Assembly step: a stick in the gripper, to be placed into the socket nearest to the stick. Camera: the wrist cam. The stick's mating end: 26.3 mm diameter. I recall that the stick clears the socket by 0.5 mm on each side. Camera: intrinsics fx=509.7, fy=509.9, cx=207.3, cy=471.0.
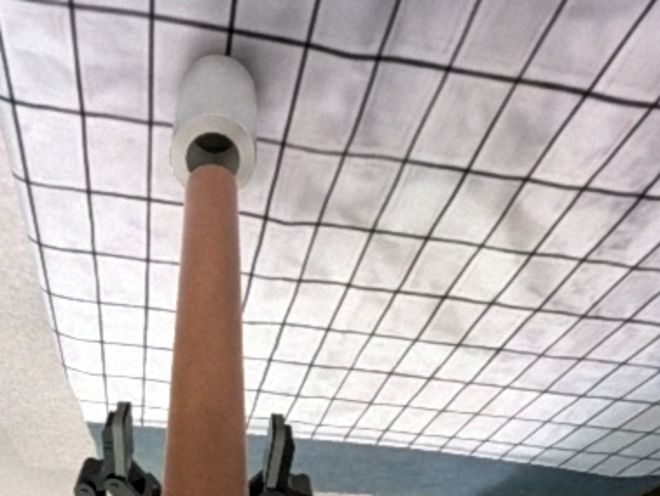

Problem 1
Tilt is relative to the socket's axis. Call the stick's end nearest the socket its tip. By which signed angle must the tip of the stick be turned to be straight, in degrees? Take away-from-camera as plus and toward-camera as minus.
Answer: -6.7°
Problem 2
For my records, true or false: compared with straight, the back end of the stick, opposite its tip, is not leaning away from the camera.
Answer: True
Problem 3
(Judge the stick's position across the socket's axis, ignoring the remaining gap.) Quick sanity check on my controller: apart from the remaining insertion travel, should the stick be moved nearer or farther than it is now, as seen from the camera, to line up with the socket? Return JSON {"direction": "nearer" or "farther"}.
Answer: {"direction": "nearer"}
